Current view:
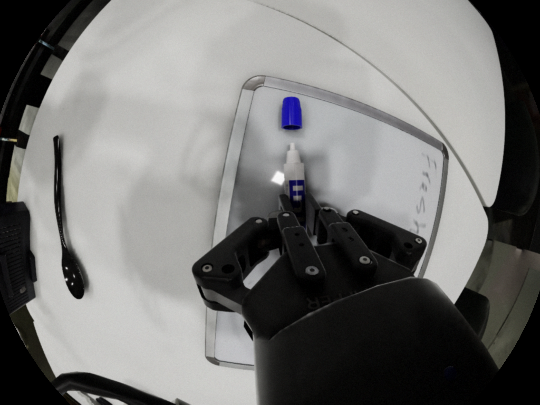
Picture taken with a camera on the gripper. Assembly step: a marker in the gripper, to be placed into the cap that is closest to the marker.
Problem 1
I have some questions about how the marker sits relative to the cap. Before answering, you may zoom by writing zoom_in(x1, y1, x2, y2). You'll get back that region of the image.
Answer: zoom_in(250, 110, 350, 210)
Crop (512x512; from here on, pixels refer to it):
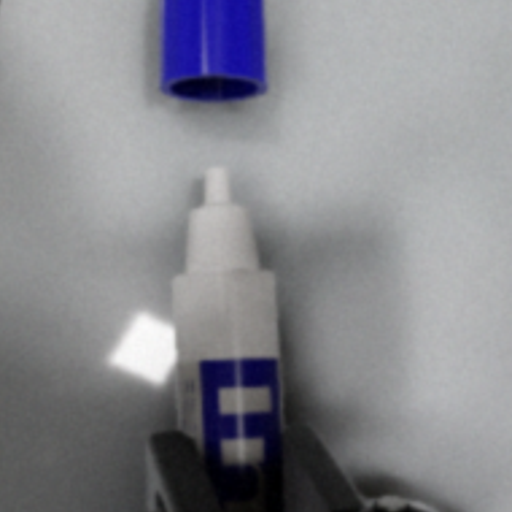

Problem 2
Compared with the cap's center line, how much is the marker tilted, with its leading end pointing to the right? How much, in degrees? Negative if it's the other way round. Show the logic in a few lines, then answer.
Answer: Leading end at (216, 170)
50 mm back along its center line: (231, 463)
If it were straight, that would be at (215, 462)
The difference has a component of 16.6 px to the right
At about 5.87 px/mm, that's 16.6 / 5.87 = 2.8 mm
Its back end leans asin(2.8 / 50) = 3° that way, so its leading end points to the left
Final answer: -3

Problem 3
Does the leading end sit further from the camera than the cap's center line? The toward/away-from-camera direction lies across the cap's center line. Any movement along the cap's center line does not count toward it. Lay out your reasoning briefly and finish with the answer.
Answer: Leading end at (216, 170), cap at (214, 88)
Gap along the axis ≈ 13.7 mm
Pushed straight in, it lands at (215, 93)
Its miss has a component of 4.7 px further from the camera
Scale that way ≈ 1.51 px/mm
Offset = 4.7 / 1.51 = 3.1 mm
Final answer: yes
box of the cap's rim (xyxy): [169, 76, 257, 99]
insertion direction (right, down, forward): [0.00, -0.99, -0.12]
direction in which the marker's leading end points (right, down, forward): [-0.05, -1.00, -0.07]
